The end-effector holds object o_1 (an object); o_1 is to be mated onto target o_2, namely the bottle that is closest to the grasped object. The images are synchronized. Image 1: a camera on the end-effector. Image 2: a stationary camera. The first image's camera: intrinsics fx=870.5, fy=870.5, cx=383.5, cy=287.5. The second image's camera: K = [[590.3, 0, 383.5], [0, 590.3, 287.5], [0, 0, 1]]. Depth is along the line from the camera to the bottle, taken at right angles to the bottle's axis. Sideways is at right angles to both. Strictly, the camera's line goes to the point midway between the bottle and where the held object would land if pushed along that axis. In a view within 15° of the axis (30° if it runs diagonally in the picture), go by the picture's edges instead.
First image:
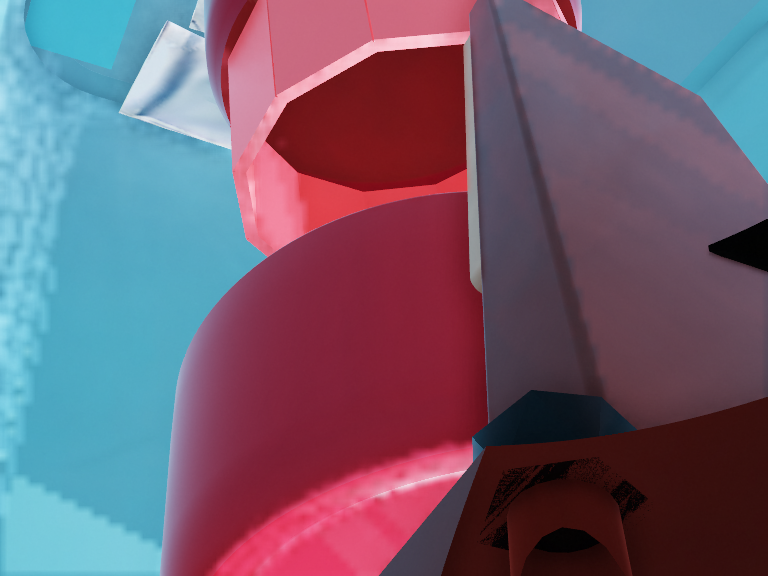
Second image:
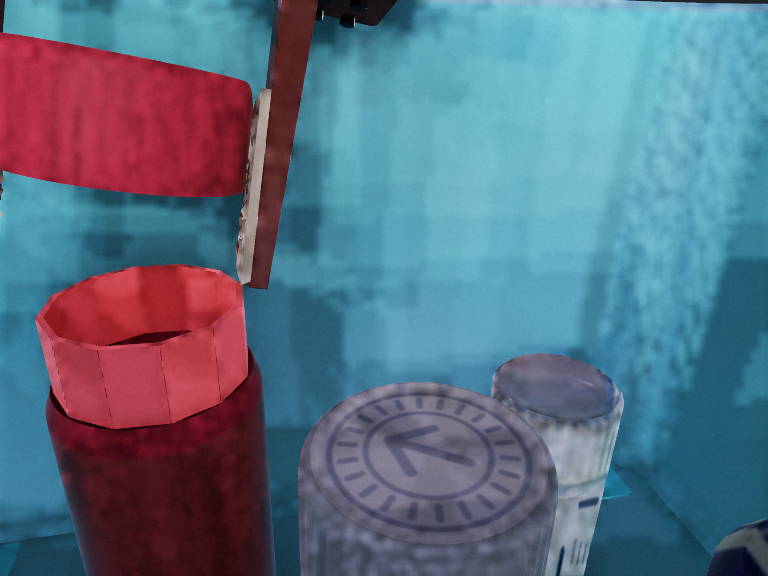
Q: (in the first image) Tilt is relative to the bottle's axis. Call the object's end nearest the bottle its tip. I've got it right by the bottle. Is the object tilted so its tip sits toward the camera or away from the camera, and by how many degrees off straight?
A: Tip away from the camera, 13°
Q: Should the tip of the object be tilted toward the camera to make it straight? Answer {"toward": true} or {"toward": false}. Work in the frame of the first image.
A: {"toward": true}
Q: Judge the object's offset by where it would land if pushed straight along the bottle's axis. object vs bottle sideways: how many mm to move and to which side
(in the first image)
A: 2.6 mm, right
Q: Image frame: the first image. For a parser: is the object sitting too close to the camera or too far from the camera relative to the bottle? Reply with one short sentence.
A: It is too close to the camera.
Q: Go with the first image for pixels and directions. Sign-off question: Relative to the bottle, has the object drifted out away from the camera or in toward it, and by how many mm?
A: In toward the camera, 0.8 mm
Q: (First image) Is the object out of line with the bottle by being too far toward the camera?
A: Yes
